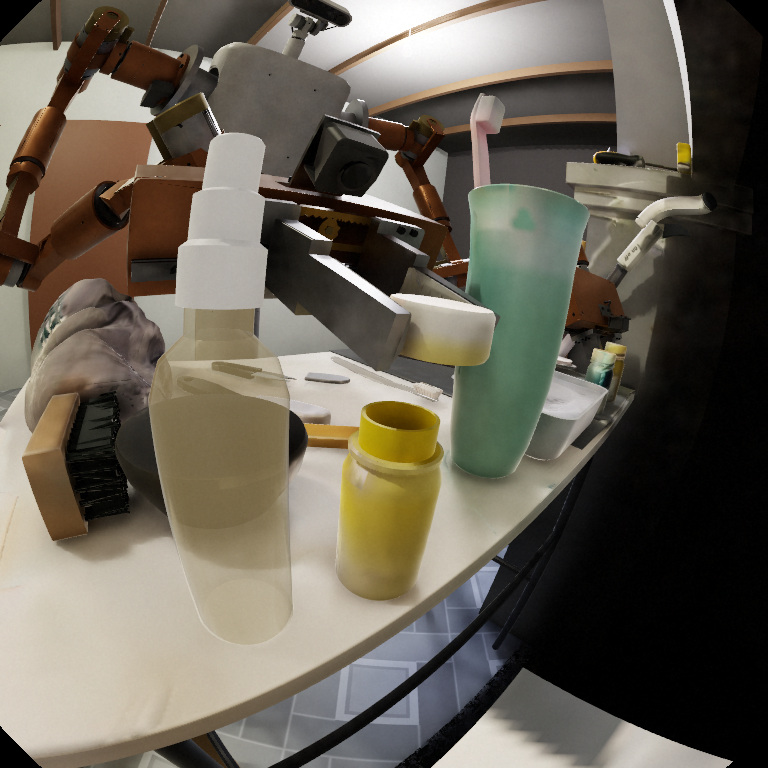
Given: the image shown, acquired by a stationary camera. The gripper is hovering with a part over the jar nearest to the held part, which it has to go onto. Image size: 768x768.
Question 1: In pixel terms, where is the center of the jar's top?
(401, 414)

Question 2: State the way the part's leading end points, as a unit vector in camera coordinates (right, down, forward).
[-0.13, 0.94, 0.33]

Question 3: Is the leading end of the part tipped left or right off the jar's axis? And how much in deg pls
Left, 1 deg

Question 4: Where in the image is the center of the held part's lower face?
(434, 349)

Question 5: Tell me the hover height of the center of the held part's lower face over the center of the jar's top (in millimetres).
24 mm

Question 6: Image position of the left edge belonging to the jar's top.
(361, 408)

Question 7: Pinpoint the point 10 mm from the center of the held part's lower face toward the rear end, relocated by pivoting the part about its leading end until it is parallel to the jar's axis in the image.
(439, 315)

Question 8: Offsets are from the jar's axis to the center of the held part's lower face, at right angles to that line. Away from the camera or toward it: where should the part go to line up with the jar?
Away from it

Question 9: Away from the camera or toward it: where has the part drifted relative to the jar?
Toward it

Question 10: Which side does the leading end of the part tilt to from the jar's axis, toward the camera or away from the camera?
Away

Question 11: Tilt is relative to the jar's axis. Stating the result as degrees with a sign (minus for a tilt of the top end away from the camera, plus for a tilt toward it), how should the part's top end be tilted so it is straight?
-2°

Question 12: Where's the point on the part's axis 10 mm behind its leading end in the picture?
(440, 315)

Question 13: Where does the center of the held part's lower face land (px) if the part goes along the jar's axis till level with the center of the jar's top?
(422, 425)
